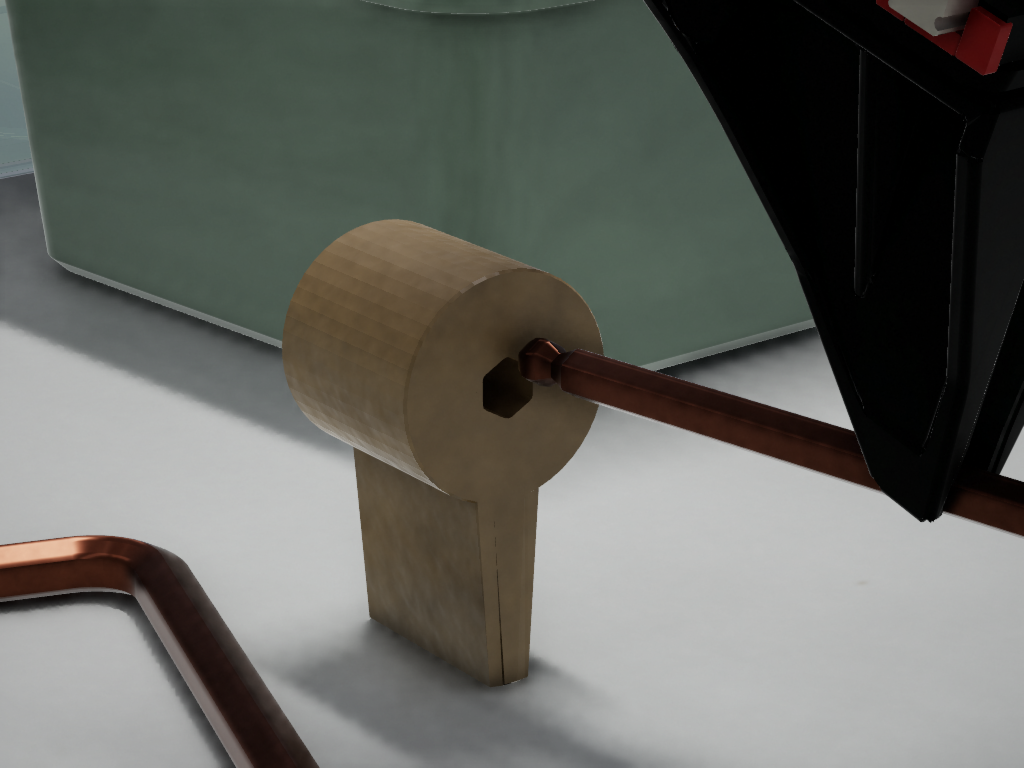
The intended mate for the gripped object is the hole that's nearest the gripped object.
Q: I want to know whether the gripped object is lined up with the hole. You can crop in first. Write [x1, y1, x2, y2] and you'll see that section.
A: [470, 230, 700, 460]
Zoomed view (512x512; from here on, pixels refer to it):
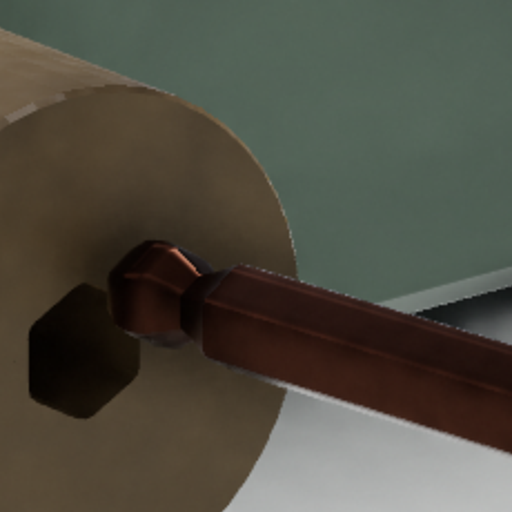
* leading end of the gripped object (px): (128, 283)
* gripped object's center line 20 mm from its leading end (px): (304, 338)
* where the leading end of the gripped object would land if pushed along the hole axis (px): (109, 275)
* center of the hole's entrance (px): (84, 351)
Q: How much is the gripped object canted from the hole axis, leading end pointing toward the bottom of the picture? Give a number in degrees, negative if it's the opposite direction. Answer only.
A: 4
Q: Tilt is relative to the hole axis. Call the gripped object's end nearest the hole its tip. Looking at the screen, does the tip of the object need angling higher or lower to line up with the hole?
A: Higher
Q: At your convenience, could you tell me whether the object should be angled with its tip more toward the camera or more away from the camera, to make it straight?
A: Away
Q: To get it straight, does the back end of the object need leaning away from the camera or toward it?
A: Toward the camera
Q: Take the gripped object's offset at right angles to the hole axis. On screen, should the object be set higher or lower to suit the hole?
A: lower
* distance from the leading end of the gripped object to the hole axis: 6.3 mm
